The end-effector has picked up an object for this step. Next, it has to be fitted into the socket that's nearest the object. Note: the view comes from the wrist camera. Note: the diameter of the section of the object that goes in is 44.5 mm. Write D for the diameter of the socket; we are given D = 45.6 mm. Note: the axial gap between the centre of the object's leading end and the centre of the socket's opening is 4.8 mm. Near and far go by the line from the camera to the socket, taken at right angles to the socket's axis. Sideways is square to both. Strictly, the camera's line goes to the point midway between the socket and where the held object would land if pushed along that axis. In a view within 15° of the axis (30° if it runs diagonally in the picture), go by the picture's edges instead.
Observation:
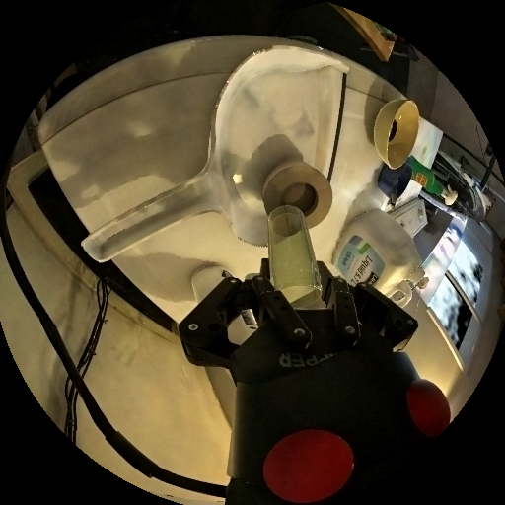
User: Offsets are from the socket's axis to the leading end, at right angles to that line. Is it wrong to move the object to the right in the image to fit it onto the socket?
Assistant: No

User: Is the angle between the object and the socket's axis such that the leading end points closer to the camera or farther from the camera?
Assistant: closer

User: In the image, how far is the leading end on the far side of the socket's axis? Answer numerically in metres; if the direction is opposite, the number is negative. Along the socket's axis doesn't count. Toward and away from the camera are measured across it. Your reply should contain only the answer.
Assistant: +0.0155

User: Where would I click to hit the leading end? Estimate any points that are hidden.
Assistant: x=286, y=220

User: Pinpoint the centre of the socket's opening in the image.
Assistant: x=299, y=200

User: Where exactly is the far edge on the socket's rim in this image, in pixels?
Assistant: x=305, y=217

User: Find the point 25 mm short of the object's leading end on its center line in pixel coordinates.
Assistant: x=288, y=234

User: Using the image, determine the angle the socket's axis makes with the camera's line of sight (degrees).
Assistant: 24

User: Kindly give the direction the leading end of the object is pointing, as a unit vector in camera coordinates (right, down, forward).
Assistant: [0.04, -0.74, 0.67]

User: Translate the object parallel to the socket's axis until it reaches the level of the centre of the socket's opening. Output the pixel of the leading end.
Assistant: x=285, y=218

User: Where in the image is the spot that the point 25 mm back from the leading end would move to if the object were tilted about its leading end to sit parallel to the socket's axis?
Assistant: x=289, y=231
